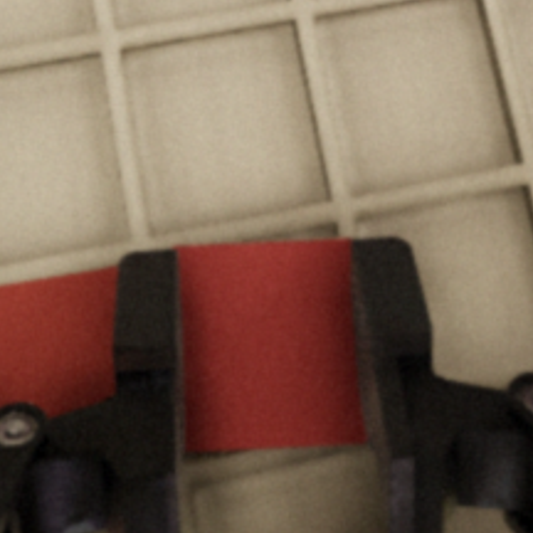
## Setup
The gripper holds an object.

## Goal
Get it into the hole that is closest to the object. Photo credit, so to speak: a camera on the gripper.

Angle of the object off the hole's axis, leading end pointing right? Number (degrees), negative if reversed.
6.2
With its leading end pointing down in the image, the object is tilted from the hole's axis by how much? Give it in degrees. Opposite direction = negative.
-3.3
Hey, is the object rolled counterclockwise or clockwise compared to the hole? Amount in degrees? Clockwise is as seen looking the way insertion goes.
8.3° clockwise
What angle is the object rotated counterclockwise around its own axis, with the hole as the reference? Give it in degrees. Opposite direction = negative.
-8.3
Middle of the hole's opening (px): (264, 339)
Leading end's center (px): (267, 339)
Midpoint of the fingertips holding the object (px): (267, 309)
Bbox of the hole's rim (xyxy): [152, 220, 378, 466]
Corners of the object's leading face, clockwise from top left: (170, 244), (355, 236), (368, 438), (175, 447)
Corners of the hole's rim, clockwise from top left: (152, 258), (337, 220), (378, 421), (186, 466)
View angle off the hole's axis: 9.0°
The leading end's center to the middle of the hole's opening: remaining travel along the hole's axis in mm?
Hard to tell from nearly end-on: about 0 to 6 mm. A look from the side would help.
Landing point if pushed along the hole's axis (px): (264, 338)
